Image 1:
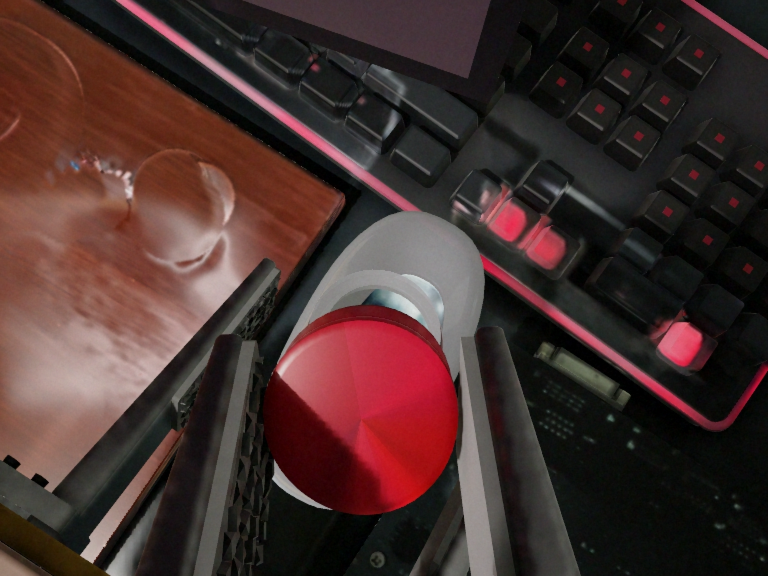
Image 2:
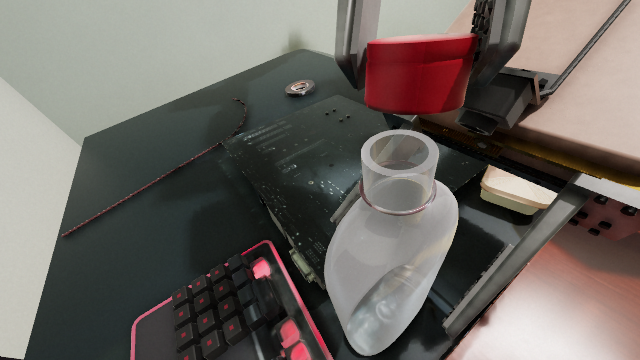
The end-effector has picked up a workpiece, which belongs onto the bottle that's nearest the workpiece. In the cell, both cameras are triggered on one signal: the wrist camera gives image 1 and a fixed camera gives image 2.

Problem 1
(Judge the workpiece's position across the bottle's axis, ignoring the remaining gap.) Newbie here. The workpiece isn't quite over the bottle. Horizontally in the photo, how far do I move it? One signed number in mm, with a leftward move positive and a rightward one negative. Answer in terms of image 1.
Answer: -1.6 mm
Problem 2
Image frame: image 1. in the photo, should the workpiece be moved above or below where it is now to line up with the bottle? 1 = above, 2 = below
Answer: 1
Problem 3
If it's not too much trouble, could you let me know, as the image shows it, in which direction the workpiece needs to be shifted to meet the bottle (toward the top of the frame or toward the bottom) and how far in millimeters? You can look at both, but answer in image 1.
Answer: Toward the top of the frame, 11.2 mm
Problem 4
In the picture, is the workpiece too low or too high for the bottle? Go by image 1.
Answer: It's too low in the picture.
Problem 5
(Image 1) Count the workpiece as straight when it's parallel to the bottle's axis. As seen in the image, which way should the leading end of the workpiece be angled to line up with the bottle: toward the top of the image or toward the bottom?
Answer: bottom
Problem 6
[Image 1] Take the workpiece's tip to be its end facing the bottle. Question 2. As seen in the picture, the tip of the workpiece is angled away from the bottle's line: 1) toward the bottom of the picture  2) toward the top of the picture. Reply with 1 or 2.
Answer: 2
